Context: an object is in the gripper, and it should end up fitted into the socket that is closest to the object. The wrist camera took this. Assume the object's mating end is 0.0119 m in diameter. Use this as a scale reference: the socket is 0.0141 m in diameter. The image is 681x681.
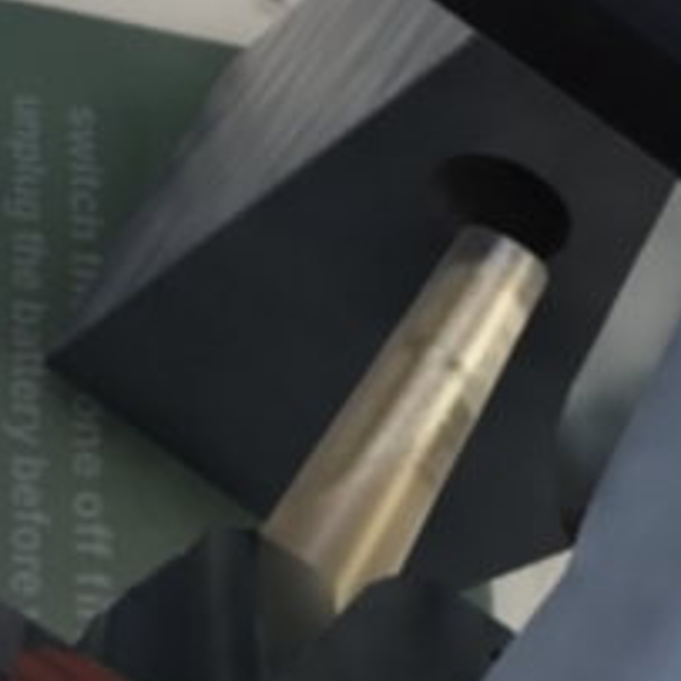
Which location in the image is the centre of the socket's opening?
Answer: [498, 208]

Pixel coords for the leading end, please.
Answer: [506, 251]

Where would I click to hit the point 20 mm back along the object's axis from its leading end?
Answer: [397, 437]

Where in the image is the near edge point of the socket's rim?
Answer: [519, 163]

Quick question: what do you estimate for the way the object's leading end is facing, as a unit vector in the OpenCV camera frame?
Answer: [0.49, -0.81, 0.31]

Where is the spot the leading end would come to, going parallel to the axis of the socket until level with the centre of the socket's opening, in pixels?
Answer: [515, 231]

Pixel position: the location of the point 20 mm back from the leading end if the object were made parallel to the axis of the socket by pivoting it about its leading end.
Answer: [428, 421]

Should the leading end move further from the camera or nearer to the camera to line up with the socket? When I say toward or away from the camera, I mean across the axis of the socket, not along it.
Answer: nearer

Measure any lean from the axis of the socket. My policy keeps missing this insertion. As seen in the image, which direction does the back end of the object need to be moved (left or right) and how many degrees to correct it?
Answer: Right, 5 degrees

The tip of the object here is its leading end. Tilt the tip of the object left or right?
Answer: Left

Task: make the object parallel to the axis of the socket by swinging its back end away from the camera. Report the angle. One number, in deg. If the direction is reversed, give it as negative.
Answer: -20
